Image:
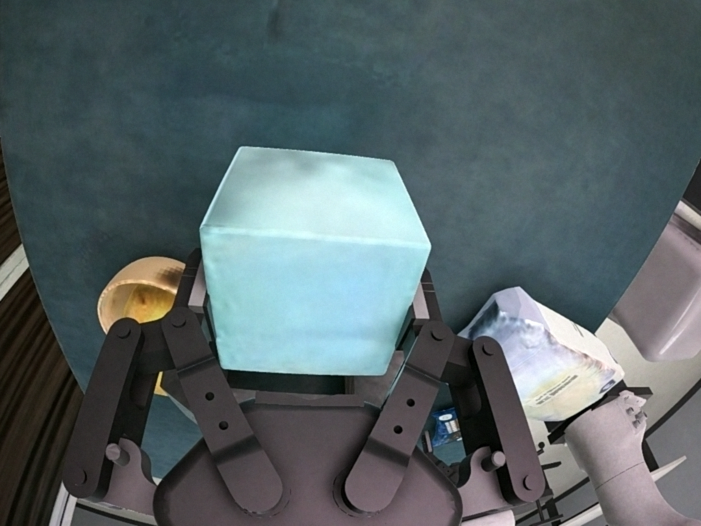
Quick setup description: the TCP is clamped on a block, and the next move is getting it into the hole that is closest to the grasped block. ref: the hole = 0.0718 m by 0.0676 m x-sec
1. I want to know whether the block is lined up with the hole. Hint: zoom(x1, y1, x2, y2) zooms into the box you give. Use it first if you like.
zoom(130, 150, 480, 500)
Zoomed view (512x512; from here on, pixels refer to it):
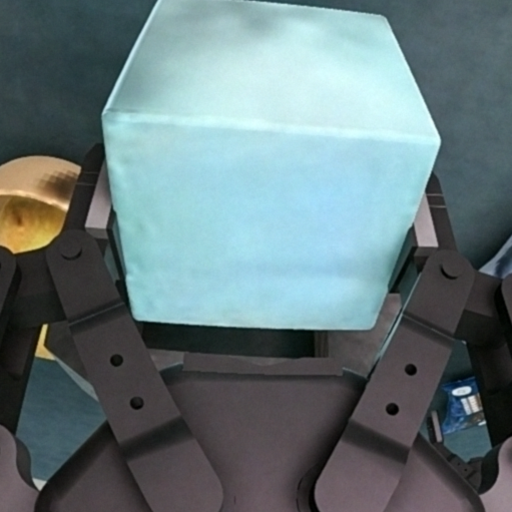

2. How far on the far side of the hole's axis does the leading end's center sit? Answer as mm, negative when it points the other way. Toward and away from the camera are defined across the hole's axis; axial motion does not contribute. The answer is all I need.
-3

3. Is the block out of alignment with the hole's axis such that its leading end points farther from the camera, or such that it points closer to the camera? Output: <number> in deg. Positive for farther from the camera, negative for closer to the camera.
-12.0

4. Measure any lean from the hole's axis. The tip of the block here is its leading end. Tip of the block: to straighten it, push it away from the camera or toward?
Away

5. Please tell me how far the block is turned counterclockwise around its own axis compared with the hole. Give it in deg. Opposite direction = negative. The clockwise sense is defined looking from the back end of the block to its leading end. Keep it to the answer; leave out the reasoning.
1.2

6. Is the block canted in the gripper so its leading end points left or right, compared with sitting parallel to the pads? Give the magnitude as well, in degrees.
0.1 deg right

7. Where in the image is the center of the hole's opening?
(230, 269)

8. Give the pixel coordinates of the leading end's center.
(254, 245)

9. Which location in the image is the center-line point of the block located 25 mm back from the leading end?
(259, 189)

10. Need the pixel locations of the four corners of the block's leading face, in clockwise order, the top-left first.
(162, 174), (347, 185), (373, 331), (132, 321)

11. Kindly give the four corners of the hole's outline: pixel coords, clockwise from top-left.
(149, 188), (323, 202), (328, 359), (122, 345)

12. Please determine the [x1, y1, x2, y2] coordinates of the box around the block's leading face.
[132, 174, 373, 331]

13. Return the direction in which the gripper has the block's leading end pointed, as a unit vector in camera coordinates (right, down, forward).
[-0.15, 0.78, 0.61]

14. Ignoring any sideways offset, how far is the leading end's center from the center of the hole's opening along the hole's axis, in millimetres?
24 mm

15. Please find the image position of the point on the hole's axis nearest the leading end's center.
(231, 236)

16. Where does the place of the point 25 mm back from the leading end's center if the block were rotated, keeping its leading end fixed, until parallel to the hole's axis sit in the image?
(258, 202)

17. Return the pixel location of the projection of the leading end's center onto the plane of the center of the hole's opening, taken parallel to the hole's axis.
(251, 277)
